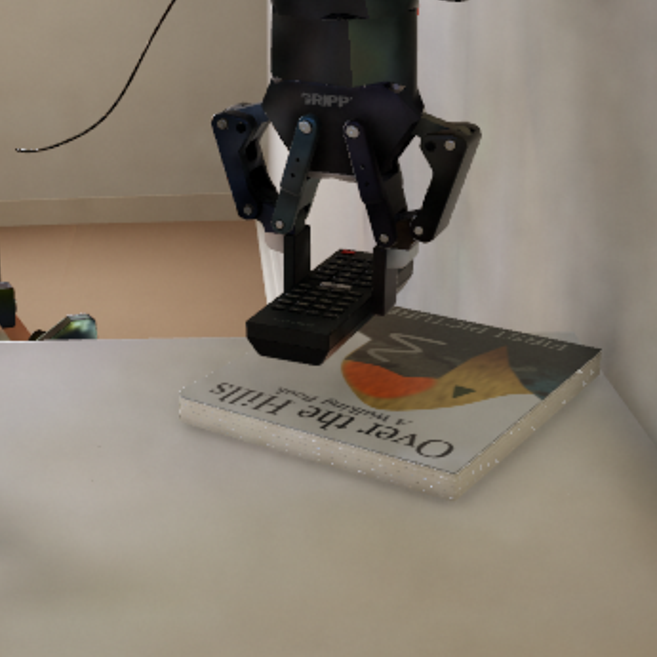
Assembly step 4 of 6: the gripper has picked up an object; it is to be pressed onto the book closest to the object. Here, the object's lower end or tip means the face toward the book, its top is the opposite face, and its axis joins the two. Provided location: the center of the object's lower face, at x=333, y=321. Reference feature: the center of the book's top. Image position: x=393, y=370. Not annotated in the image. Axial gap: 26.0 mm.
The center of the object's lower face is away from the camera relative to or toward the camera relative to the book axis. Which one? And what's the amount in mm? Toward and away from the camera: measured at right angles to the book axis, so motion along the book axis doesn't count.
Unclear from this view: somewhere between 3.0 mm away and 14.0 mm away. A closer look or another angle would help.

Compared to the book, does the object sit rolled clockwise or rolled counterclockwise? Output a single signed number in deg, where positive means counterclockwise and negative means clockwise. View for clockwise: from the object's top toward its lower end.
9

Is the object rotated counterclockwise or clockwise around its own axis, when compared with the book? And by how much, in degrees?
9 deg counterclockwise

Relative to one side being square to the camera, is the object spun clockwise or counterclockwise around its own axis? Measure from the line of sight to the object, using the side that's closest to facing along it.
clockwise

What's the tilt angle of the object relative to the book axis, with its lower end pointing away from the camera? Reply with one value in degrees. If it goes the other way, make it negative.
1

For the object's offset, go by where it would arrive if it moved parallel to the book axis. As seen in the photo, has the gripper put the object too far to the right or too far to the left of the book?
It has put it too far to the left.

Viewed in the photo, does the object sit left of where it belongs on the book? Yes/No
Yes
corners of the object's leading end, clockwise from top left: x=255, y=356, x=345, y=281, x=404, y=289, x=320, y=368
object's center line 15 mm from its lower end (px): x=334, y=294
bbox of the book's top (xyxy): [172, 295, 603, 473]
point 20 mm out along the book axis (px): x=394, y=335
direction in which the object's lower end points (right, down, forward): [0.02, 0.94, 0.35]
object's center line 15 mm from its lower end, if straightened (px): x=334, y=294
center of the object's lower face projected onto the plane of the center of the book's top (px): x=333, y=366
